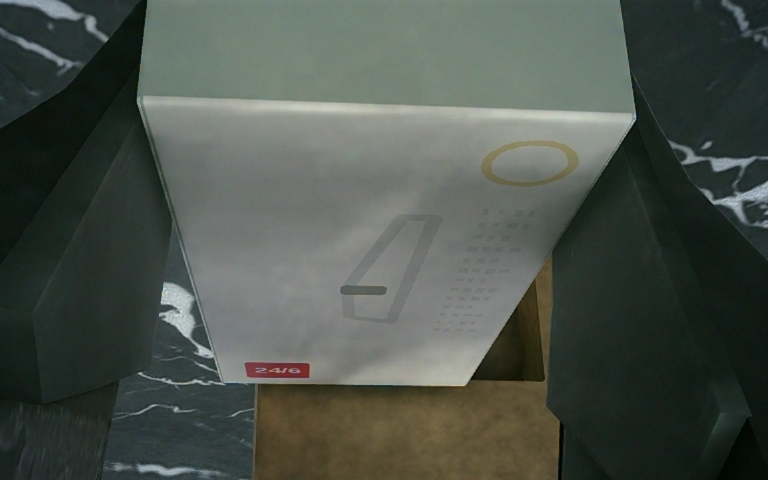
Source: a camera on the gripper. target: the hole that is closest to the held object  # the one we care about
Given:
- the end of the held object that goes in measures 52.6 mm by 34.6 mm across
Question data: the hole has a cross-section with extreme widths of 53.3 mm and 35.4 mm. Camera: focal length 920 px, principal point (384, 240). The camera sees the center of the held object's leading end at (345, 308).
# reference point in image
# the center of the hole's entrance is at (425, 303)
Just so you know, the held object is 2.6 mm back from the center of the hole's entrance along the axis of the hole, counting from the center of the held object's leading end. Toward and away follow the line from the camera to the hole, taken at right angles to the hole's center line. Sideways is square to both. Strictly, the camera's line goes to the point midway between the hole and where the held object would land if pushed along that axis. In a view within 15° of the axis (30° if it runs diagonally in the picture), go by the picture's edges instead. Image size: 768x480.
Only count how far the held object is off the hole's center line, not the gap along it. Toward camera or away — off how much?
10 mm toward the camera.

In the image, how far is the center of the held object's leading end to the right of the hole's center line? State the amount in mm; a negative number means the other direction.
-16

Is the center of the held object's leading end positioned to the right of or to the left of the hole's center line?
Left

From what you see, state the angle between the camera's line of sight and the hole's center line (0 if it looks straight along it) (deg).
23°

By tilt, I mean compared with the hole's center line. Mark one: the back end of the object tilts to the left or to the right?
left

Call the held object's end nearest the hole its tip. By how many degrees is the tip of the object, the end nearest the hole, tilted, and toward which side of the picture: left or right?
3° to the right

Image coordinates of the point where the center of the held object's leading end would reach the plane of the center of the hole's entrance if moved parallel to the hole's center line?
(343, 312)

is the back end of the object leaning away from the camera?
no

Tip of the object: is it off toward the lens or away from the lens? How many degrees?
Away from the lens, 2°

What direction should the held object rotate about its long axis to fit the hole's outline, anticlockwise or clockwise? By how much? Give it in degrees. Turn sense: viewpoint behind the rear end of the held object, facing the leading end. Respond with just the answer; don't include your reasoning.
0°

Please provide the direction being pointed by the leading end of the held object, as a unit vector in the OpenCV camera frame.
[-0.08, 0.40, 0.91]

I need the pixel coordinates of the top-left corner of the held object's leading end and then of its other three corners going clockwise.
(229, 234), (459, 239), (466, 386), (220, 384)
